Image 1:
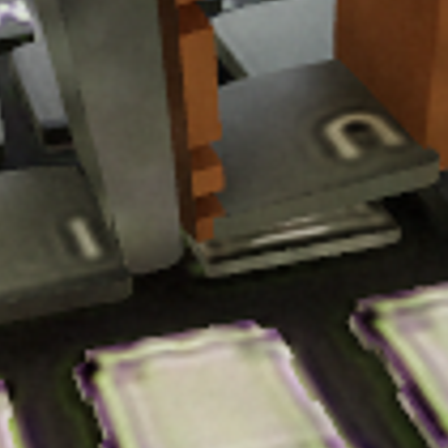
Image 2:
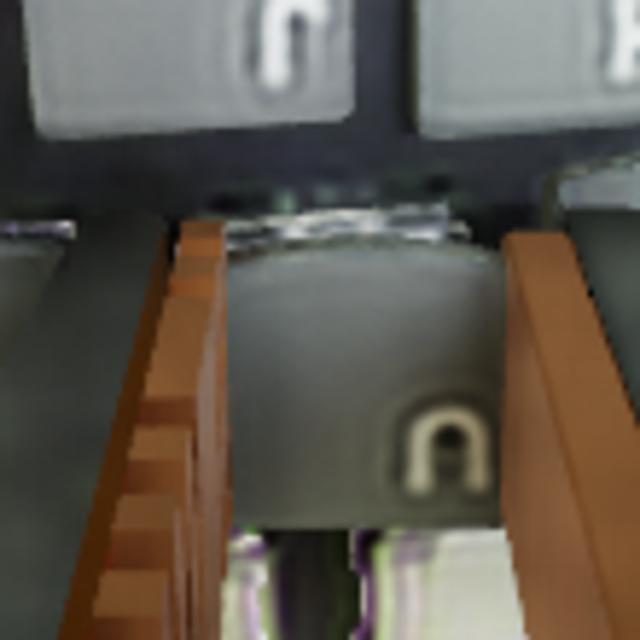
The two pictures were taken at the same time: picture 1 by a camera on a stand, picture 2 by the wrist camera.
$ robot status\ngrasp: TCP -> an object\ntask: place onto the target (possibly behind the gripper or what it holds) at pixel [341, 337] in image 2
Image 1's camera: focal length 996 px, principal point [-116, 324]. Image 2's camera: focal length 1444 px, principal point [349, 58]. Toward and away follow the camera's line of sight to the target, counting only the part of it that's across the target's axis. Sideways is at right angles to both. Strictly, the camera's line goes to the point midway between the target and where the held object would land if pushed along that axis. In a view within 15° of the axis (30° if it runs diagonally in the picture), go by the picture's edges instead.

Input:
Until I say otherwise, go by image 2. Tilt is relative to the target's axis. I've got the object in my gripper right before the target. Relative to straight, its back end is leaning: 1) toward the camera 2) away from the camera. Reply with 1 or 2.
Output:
1
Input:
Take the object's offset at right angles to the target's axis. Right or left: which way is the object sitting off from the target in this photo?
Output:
right
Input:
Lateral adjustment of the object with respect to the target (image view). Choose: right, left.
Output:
Left
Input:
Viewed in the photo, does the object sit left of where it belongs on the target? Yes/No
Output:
No
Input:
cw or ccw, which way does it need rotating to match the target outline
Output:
ccw
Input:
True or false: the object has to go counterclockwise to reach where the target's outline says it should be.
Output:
True.
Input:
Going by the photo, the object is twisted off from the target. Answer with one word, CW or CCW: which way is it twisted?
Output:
CW
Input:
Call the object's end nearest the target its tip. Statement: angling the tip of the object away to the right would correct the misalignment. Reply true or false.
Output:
false
